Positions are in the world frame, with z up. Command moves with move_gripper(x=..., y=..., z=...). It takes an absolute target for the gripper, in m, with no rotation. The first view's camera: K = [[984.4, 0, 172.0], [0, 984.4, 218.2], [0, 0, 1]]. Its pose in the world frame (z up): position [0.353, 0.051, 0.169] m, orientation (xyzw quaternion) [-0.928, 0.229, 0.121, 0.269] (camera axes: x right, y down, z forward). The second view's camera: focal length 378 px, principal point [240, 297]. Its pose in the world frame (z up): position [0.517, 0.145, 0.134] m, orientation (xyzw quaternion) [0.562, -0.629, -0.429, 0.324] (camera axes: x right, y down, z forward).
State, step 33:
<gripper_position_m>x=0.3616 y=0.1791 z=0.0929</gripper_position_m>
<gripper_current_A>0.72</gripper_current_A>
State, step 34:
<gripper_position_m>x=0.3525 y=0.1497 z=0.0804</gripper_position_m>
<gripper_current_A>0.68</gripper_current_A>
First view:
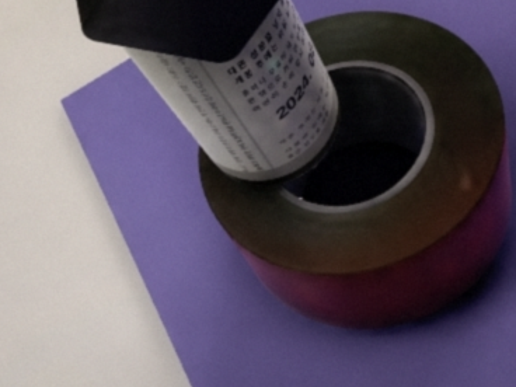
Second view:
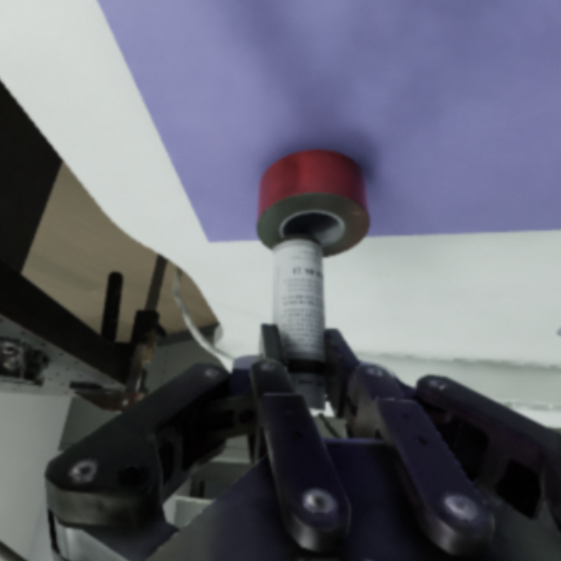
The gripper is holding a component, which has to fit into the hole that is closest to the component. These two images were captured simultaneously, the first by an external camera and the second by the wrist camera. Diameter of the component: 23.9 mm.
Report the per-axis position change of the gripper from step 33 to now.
x=-0.0091 y=-0.0294 z=-0.0125
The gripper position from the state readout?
x=0.3525 y=0.1497 z=0.0804
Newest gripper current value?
0.68 A
